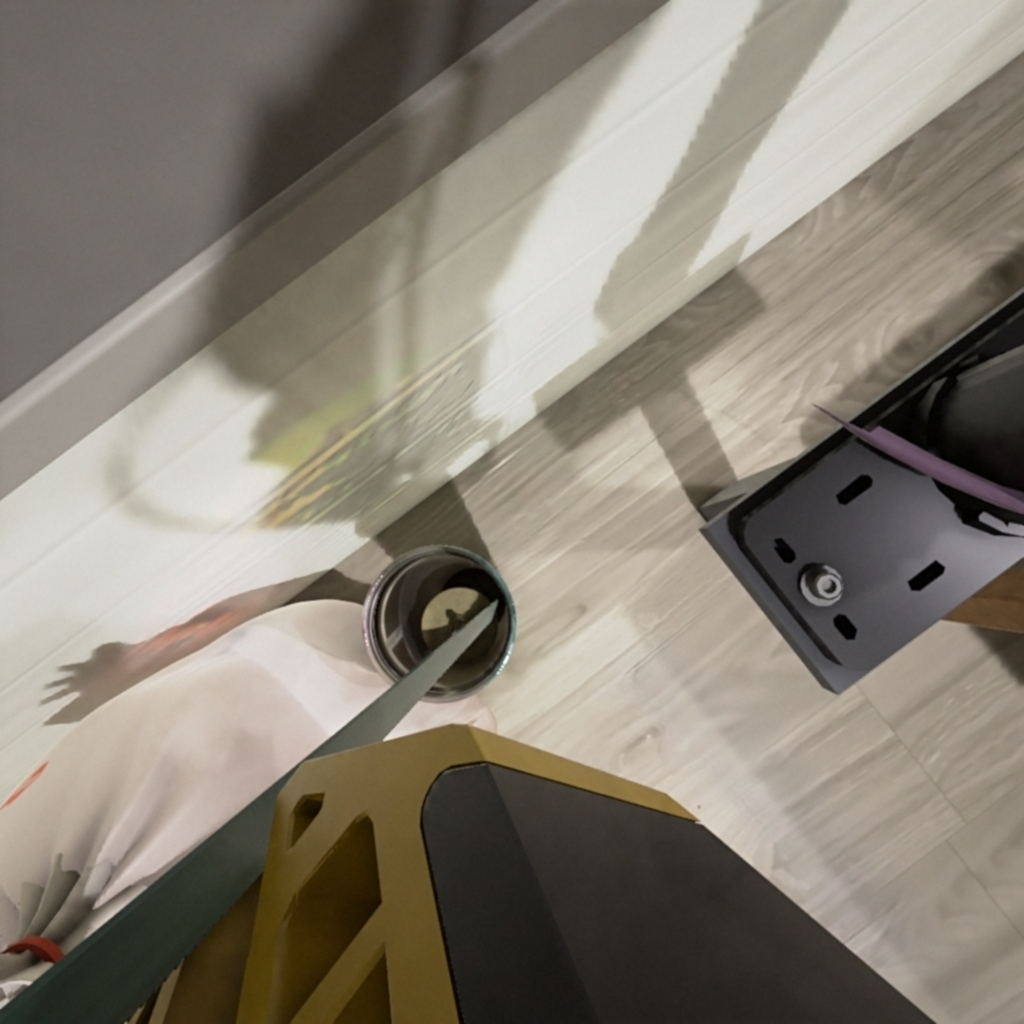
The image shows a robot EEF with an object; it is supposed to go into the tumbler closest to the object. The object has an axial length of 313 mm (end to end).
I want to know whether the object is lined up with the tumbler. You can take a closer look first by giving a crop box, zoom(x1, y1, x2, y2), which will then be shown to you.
zoom(270, 350, 700, 780)
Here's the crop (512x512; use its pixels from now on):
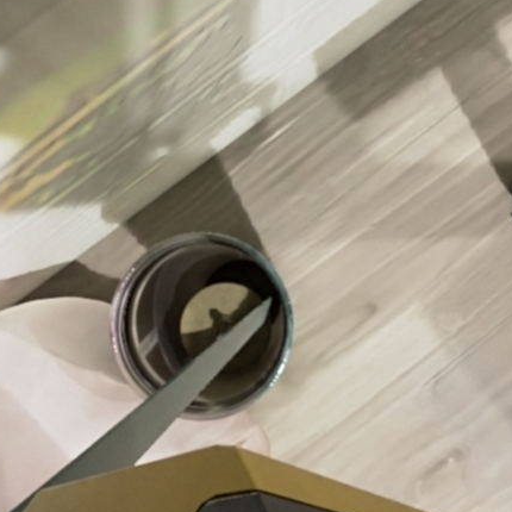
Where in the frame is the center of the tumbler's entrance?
(200, 325)
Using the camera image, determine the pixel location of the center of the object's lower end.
(268, 307)
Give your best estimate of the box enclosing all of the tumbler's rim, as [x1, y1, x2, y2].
[113, 237, 288, 416]
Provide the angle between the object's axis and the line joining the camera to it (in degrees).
8°
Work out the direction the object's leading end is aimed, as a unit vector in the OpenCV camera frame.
[0.07, 0.08, 0.99]
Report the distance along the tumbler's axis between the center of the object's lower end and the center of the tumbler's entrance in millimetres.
Unclear from nearly end-on: about 0 to 20 mm. A side view would settle it.
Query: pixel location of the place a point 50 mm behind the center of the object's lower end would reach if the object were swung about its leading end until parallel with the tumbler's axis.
(256, 318)
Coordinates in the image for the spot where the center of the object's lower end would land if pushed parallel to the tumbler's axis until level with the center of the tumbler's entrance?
(268, 306)
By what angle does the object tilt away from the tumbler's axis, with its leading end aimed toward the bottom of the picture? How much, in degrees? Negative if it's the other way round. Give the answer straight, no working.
0
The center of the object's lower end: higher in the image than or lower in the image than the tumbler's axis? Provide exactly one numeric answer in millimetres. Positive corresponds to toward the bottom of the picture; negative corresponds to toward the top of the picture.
-10
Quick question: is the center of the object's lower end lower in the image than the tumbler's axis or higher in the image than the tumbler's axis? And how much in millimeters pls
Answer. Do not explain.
higher, 10 mm
